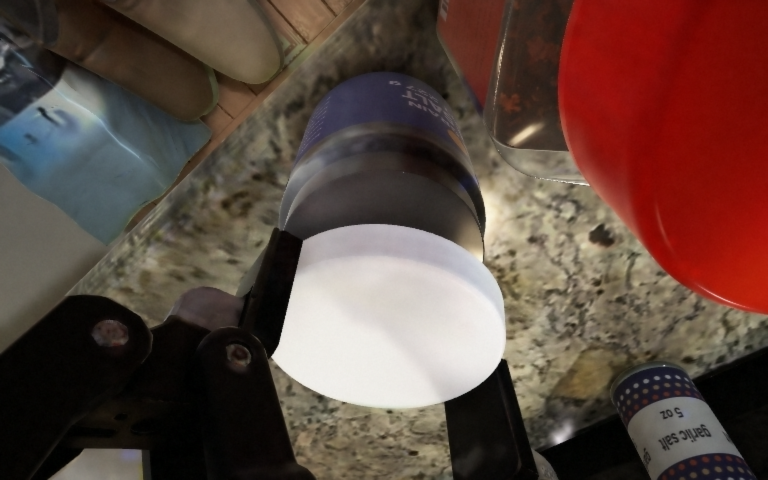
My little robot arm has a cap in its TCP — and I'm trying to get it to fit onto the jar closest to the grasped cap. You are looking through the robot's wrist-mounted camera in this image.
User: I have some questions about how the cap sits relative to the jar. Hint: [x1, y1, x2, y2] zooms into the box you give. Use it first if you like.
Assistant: [180, 60, 600, 480]
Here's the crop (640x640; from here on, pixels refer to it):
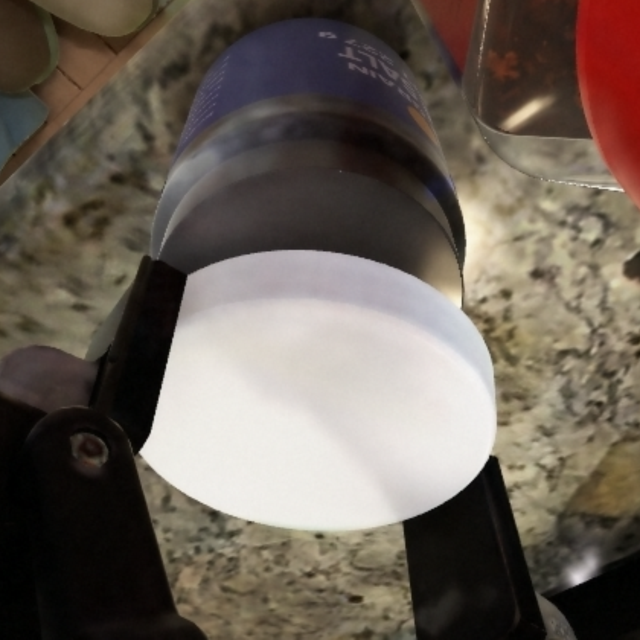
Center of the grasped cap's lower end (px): [310, 385]
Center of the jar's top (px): [308, 309]
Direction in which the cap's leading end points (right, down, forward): [0.10, -0.66, 0.74]
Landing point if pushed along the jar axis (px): [309, 354]
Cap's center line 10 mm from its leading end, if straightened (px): [311, 425]
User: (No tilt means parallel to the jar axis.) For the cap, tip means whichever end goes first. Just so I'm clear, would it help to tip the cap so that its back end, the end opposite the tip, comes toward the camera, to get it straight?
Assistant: Yes
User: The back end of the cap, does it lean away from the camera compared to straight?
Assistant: Yes
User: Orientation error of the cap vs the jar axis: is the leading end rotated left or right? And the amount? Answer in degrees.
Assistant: Right, 7°
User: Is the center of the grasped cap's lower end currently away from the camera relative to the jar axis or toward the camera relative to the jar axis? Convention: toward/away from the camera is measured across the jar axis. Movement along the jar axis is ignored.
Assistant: Away
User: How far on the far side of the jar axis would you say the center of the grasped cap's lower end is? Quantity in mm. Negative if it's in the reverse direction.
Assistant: 11
